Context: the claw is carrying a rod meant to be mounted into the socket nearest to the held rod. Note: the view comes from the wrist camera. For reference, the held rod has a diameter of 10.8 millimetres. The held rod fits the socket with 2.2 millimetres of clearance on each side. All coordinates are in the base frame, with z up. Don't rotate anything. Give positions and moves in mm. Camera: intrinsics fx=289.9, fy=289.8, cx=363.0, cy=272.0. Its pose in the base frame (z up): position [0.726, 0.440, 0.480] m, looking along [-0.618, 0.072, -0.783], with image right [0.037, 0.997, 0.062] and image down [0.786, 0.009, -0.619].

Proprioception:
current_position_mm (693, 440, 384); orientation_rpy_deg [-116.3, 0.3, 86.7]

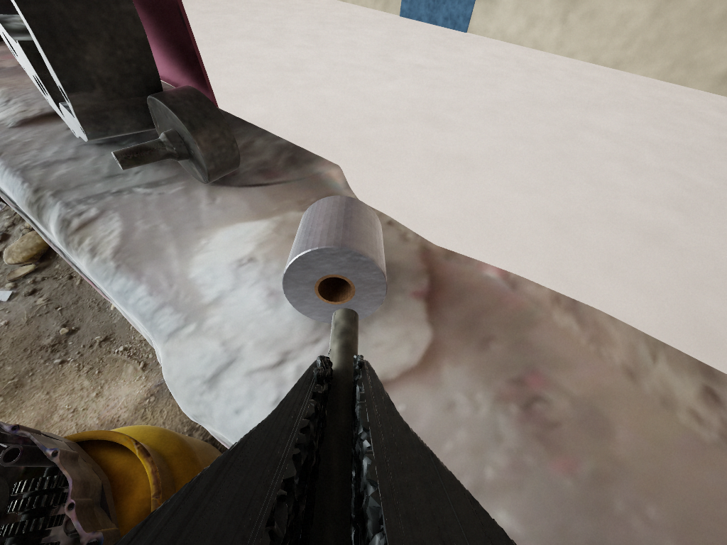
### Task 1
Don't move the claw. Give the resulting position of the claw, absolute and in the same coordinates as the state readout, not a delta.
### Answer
(693, 440, 384)
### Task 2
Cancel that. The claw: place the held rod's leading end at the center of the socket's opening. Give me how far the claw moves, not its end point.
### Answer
(-14, -5, -2)
